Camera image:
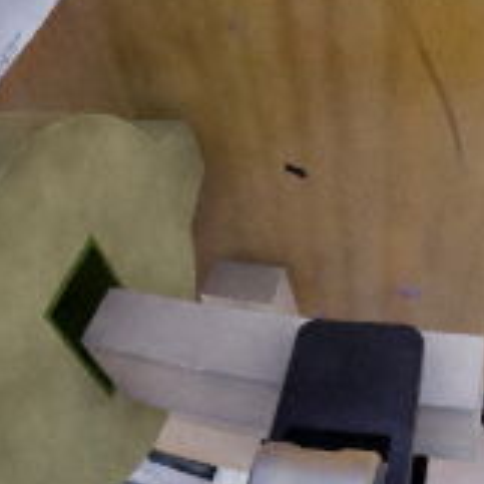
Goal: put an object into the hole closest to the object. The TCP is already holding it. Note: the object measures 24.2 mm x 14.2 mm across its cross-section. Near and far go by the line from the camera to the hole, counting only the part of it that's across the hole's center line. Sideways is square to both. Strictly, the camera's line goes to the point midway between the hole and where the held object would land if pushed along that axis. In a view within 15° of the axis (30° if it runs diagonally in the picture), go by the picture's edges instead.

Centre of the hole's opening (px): (100, 320)
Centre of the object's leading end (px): (117, 345)
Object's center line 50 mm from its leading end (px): (341, 387)
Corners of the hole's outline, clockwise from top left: (92, 243), (142, 324), (109, 391), (49, 315)
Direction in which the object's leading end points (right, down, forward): [-0.95, -0.03, 0.30]
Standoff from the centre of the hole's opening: 3.0 mm
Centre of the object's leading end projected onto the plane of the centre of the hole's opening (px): (106, 343)

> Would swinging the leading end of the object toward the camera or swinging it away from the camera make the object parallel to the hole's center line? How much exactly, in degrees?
0°

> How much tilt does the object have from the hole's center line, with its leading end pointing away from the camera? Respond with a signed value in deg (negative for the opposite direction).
0

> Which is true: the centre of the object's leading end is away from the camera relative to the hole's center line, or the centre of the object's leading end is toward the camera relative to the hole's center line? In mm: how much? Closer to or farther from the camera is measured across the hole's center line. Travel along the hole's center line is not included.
Away, 3.9 mm

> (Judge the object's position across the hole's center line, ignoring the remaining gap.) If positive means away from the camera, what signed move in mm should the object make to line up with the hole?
-3.9 mm

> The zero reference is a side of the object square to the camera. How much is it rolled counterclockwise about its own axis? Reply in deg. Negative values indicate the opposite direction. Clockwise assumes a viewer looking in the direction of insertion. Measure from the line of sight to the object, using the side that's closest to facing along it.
-27
